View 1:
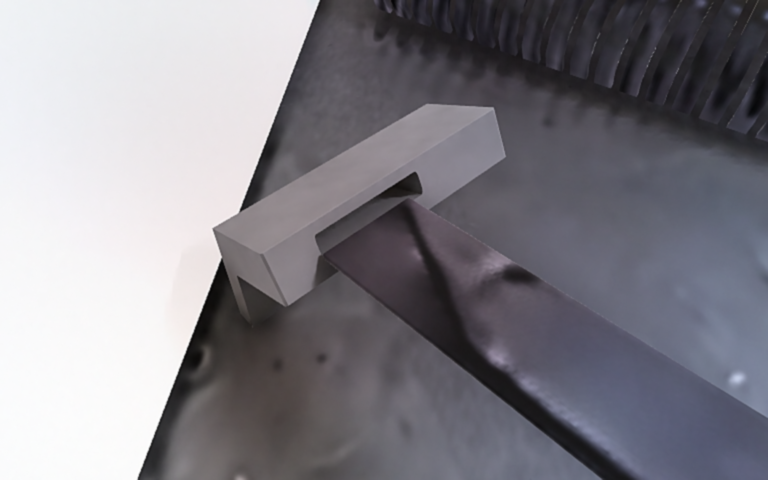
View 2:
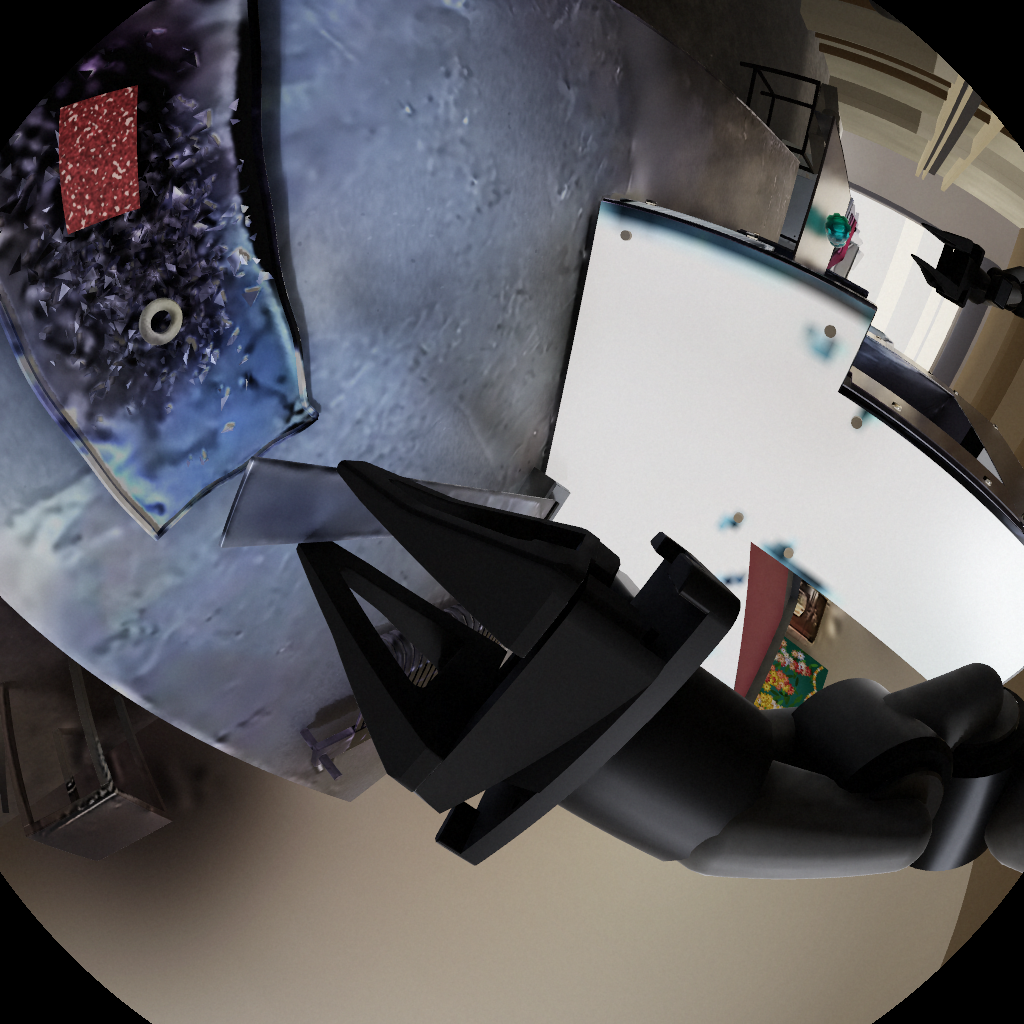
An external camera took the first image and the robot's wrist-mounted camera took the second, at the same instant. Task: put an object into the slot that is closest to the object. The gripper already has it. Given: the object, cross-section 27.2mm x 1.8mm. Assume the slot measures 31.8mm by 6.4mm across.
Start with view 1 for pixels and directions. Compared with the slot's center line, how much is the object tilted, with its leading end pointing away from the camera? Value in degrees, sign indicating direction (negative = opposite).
-14

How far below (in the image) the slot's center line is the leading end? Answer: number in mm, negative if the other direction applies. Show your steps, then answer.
Leading end at (367, 226), slot at (371, 213)
Gap along the axis ≈ 0.6 mm
Pushed straight in, it lands at (365, 225)
Its miss has a component of 13.8 px toward the bottom of the picture
Scale that way ≈ 4.22 px/mm
Offset = 13.8 / 4.22 = 3.3 mm
Final answer: 3.3

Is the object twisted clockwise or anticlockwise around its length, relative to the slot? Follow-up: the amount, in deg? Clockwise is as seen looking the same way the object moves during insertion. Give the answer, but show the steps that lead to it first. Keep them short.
Across its leading end, its midline runs from (323, 255) to (407, 199)
Matched to the slot, that would run from (324, 255) to (407, 199)
So it's rolled about 1° clockwise
Final answer: Clockwise, 1 degree

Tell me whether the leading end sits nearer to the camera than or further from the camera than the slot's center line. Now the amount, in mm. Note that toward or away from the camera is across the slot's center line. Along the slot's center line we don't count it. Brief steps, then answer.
Leading end at (367, 226), slot at (371, 213)
Gap along the axis ≈ 0.6 mm
Pushed straight in, it lands at (365, 225)
Its miss has a component of 1.7 px nearer to the camera
Scale that way ≈ 3.39 px/mm
Offset = 1.7 / 3.39 = 0.5 mm
Final answer: Nearer, 0.5 mm

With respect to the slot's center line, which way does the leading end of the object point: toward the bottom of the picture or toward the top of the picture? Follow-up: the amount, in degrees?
Up, 13 degrees

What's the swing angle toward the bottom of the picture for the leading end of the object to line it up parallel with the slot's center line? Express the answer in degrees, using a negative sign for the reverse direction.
13

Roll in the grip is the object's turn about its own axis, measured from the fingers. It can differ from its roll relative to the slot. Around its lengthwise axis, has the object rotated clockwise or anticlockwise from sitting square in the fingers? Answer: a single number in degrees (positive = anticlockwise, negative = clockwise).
1
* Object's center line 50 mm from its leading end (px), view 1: (540, 346)
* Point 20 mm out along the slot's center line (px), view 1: (425, 230)
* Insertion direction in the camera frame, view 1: [-0.59, -0.21, 0.78]
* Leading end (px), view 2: (546, 512)
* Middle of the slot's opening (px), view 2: (546, 516)
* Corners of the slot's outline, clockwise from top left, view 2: (553, 499), (559, 503), (540, 533), (533, 529)
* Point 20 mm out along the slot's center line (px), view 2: (547, 520)
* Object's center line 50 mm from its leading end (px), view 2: (529, 512)
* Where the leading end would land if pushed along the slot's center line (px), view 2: (546, 512)

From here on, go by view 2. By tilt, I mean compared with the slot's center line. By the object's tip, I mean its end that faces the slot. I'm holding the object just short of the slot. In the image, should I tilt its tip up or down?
Up

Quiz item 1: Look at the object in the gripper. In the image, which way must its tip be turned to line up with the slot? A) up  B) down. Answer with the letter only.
A
